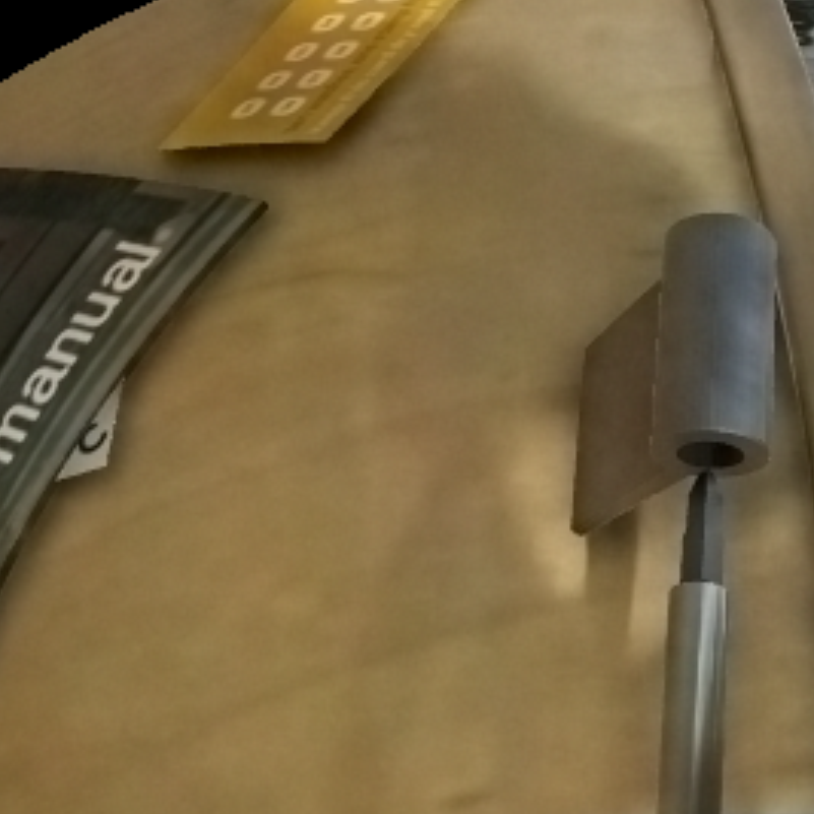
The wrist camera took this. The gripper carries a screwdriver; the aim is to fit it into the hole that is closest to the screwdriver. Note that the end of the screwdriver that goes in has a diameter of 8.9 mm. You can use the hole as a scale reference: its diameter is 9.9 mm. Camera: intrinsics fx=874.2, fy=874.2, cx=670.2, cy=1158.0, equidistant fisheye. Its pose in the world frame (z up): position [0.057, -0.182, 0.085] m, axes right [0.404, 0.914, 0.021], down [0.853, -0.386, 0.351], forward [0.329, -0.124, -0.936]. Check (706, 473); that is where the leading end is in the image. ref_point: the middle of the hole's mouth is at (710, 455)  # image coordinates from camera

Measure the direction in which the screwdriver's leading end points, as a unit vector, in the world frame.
[-0.88, 0.45, -0.14]
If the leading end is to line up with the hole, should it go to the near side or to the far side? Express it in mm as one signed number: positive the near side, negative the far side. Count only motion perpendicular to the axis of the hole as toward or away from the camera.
3.2
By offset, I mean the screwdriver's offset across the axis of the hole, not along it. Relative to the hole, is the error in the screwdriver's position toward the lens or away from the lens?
Away from the lens
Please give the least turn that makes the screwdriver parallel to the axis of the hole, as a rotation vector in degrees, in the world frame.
[4, 7, 1]
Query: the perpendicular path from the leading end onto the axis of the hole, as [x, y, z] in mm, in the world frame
[0.1, 0.2, 3.2]
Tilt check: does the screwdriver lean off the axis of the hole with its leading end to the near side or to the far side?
Far side
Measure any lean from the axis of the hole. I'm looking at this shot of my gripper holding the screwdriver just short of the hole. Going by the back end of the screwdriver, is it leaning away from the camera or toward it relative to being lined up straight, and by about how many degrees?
Toward the camera, 8°
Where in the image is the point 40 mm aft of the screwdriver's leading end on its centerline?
(693, 710)
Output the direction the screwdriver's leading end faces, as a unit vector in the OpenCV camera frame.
[0.05, -0.98, -0.21]
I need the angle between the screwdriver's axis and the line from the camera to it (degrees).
57°
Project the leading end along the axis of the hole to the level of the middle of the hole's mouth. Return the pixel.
(707, 463)
